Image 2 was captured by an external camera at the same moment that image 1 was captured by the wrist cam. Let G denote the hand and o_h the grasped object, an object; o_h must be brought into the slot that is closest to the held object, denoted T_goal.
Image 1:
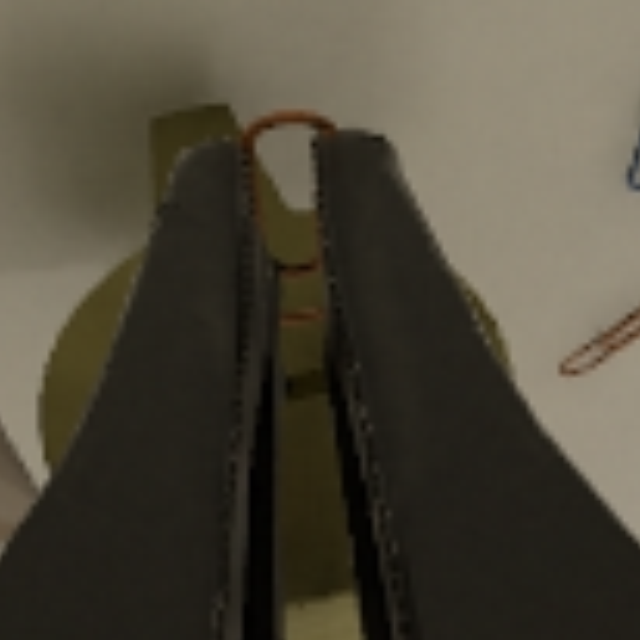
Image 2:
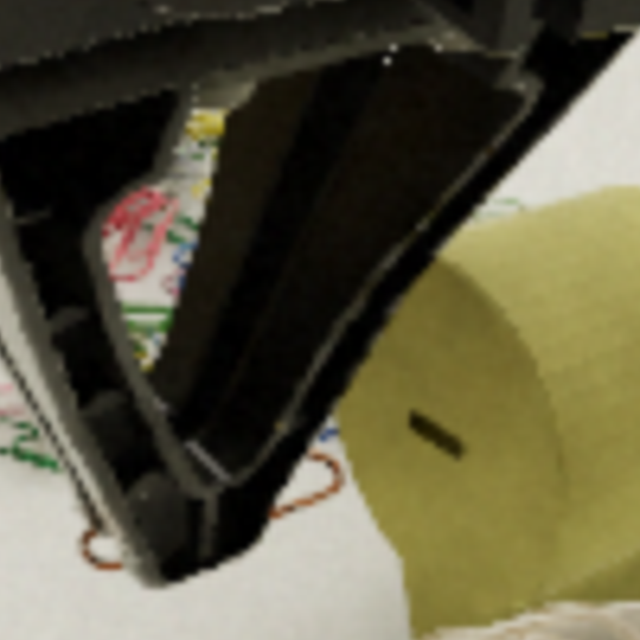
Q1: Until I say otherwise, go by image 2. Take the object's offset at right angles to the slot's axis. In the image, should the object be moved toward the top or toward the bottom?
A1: Bottom
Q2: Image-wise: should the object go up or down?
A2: Down
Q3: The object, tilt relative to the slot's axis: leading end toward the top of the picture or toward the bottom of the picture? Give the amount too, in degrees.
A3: Down, 1°
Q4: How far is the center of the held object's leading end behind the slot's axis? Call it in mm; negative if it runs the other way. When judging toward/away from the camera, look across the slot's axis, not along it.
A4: 3.2
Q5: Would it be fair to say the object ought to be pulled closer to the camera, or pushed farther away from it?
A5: pulled
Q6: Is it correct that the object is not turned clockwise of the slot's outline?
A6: No
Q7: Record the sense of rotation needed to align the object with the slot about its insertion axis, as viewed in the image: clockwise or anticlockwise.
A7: anticlockwise
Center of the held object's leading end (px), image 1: [299, 320]
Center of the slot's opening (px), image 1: [274, 392]
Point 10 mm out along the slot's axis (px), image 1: [266, 344]
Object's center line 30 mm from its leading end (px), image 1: [279, 125]
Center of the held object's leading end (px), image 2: [338, 463]
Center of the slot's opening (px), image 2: [436, 435]
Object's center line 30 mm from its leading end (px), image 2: [97, 556]
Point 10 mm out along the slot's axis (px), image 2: [362, 464]
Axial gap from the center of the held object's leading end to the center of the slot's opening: 11.0 mm
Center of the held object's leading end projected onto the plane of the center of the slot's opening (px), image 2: [418, 431]
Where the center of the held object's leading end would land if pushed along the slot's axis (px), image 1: [306, 374]
